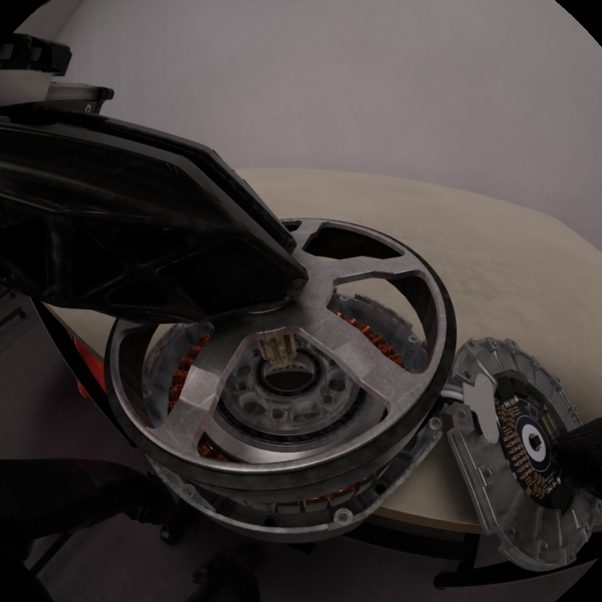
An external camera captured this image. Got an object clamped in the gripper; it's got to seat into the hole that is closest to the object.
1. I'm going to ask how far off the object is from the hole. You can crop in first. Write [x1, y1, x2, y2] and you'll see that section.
[220, 270, 380, 430]
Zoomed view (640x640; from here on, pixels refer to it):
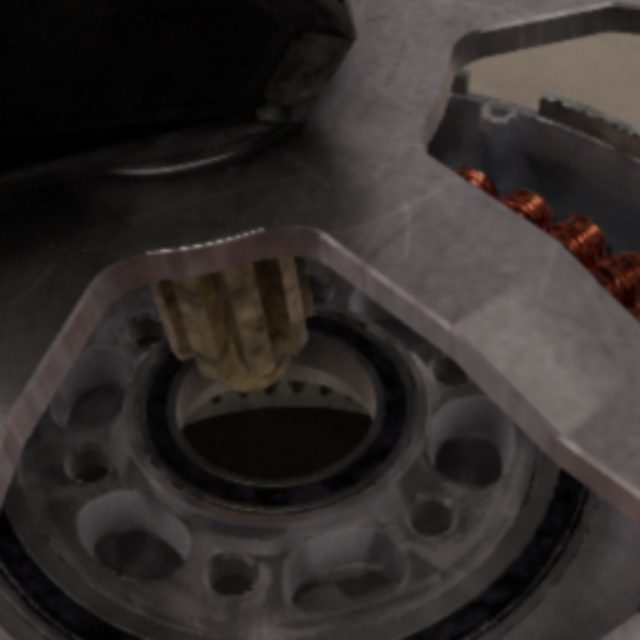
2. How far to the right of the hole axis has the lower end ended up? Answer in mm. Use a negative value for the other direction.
-1.7
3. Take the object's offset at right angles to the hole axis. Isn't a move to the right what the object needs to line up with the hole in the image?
Yes
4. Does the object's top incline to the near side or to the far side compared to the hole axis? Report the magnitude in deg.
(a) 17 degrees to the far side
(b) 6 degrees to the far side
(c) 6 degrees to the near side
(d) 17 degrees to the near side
c
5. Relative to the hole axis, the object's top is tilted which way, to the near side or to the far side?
near side
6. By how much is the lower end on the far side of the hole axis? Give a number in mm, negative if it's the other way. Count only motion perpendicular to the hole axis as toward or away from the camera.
1.8
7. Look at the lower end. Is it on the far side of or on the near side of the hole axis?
far side
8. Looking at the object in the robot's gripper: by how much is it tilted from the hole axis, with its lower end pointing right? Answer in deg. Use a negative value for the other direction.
6
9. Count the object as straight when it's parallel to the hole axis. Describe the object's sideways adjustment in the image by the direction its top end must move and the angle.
Right, 6°
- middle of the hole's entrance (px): [275, 400]
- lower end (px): [250, 359]
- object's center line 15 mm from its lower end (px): [215, 219]
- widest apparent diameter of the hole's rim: 199 px
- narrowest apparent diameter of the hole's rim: 147 px
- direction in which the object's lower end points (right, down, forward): [0.10, 0.76, 0.65]
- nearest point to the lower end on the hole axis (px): [274, 375]
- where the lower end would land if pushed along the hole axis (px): [252, 384]
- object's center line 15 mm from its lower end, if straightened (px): [238, 200]
